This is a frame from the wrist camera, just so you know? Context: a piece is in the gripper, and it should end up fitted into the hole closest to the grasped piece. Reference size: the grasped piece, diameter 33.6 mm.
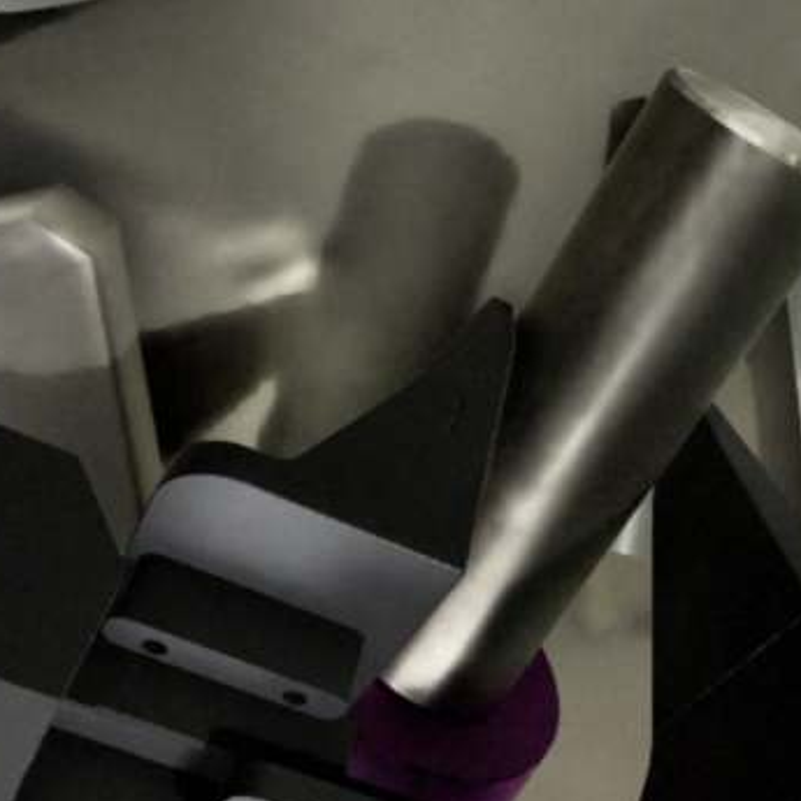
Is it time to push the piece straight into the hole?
Not yet. Swing the piece's tail end 4.2° away from the camera, pivoting on its leading end. Move the piece 1 mm toward the camera. Then push it straight in.

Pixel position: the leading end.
(431, 636)

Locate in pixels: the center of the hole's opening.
(429, 644)

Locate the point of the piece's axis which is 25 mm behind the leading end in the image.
(496, 537)

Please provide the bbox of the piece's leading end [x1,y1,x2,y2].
[345, 564, 513, 718]

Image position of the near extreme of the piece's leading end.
(393, 696)

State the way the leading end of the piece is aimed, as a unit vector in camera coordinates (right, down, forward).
[-0.49, 0.82, 0.30]

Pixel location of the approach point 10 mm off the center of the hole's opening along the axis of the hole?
(455, 603)

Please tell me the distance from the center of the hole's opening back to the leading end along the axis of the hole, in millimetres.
1

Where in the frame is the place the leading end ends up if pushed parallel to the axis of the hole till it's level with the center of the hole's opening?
(428, 641)

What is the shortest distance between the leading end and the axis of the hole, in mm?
1
